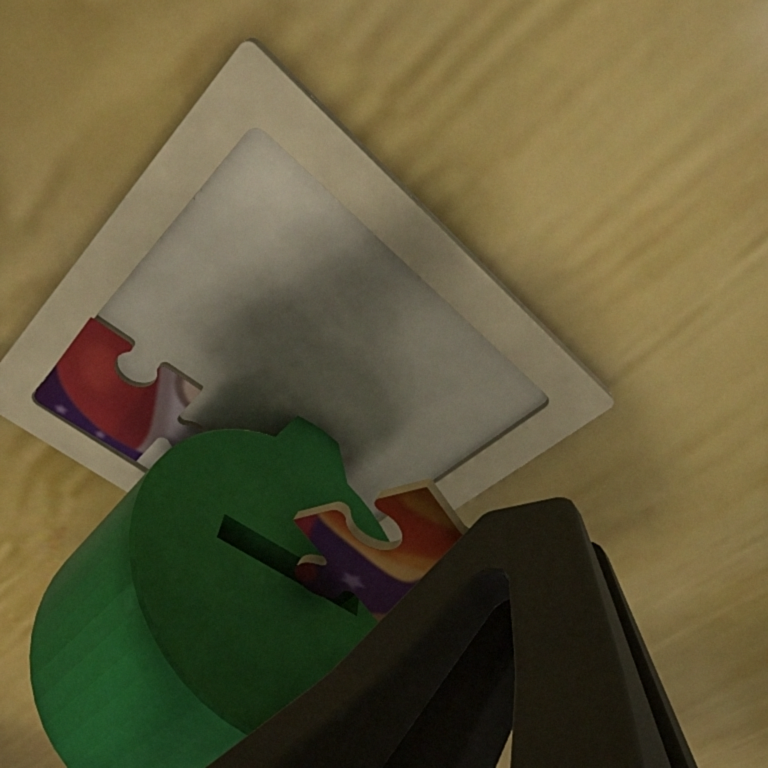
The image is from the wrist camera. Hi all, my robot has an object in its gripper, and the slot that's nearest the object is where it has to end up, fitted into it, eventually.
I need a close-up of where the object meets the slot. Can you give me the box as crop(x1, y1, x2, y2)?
crop(160, 350, 550, 740)
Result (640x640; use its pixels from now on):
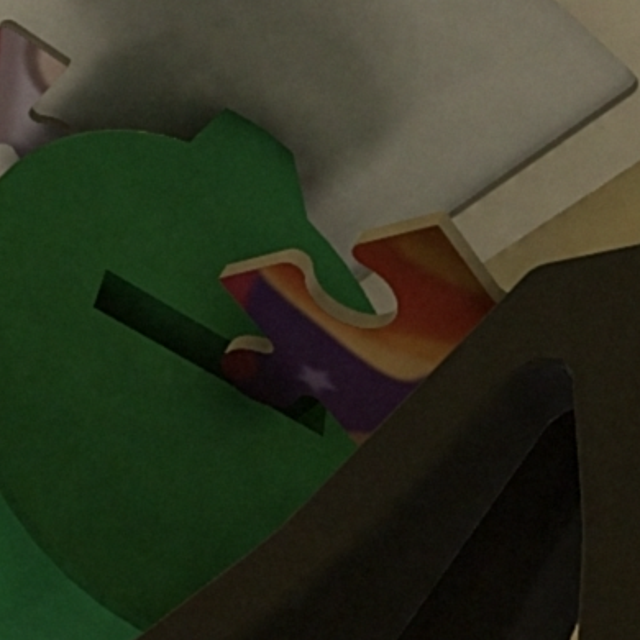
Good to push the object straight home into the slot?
No. Tilt the object's rear end 19° toward the top of the picture and 7° away from the viewer, pivoting on its leading end. Turn it 11° anticlockwise, as seen from its rear end. Shift the object 3.1 mm toward the top of the picture and 1.4 mm away from the viewer. Then slide it straight in.
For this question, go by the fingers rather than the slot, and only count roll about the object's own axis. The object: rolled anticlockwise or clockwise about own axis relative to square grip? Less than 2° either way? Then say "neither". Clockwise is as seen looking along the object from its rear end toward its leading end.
neither
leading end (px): [234, 376]
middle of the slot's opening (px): [217, 355]
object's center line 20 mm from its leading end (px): [364, 355]
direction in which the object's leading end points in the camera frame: [-0.76, 0.29, 0.58]
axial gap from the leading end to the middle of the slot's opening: 1.5 mm
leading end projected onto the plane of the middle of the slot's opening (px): [226, 382]
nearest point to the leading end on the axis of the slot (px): [225, 349]
